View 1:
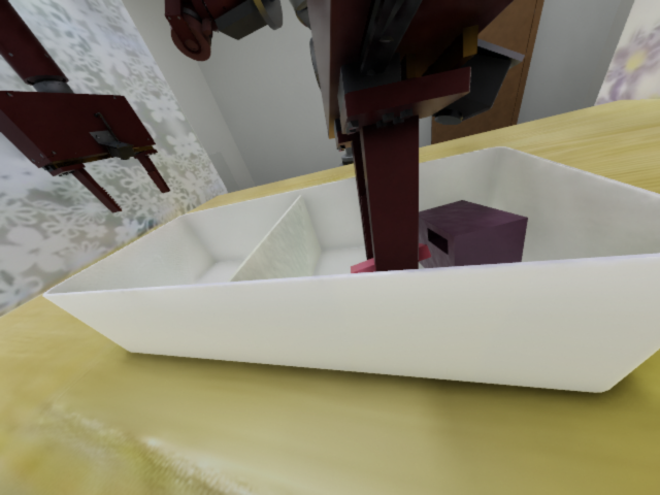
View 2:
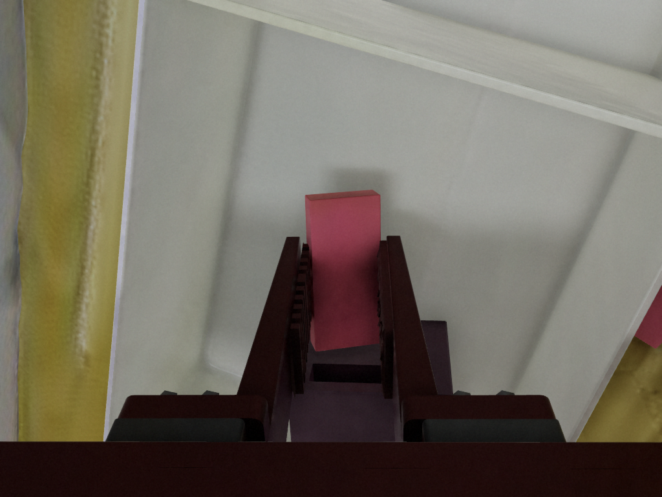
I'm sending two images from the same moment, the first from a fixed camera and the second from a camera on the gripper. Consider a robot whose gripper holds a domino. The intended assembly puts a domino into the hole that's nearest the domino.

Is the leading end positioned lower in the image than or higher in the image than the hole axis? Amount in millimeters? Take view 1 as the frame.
2.7 mm lower

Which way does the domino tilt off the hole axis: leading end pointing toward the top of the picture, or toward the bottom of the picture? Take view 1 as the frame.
up

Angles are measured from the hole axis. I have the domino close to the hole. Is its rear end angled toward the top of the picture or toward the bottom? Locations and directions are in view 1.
Bottom

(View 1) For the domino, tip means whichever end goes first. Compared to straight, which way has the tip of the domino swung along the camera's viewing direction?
Toward the camera

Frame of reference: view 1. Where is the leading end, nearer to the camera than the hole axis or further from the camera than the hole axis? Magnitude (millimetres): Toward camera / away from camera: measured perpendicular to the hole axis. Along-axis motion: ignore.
1.2 mm further

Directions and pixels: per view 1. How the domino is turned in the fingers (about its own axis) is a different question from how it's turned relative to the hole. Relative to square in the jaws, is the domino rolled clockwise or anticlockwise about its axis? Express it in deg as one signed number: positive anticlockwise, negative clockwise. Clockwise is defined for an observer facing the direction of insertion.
16

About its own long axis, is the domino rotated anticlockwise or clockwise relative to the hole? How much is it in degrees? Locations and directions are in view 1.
20 deg anticlockwise
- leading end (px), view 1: [422, 248]
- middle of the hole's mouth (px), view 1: [437, 240]
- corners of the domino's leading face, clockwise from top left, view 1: [414, 242], [427, 244], [431, 256], [418, 252]
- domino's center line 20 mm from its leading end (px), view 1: [390, 260]
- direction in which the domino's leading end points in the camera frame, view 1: [0.92, -0.37, -0.12]
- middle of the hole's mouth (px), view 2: [346, 373]
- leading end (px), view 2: [345, 342]
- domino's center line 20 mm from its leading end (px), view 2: [344, 279]
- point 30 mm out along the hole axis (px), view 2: [343, 284]
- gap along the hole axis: 8.9 mm
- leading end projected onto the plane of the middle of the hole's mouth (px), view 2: [346, 367]
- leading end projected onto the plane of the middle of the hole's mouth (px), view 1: [437, 245]
